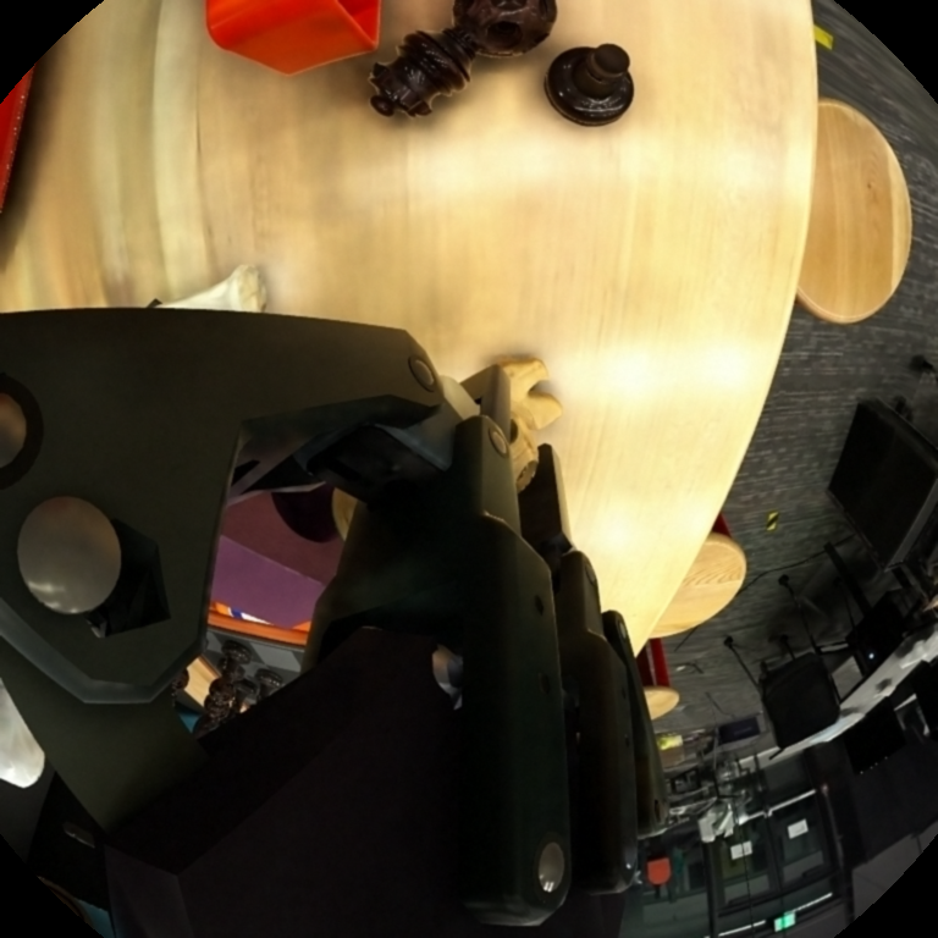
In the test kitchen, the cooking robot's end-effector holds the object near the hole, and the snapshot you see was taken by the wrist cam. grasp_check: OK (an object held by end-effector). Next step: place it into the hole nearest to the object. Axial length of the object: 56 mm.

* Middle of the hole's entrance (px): (312, 496)
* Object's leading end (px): (366, 524)
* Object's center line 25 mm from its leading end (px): (431, 487)
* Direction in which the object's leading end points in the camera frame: [-0.83, 0.47, 0.31]
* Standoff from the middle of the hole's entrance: 17.7 mm
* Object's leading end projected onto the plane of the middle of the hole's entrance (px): (330, 544)
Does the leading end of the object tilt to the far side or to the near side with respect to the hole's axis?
Near side
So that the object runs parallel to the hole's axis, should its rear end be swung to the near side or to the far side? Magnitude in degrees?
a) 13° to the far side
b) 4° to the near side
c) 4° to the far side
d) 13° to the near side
b
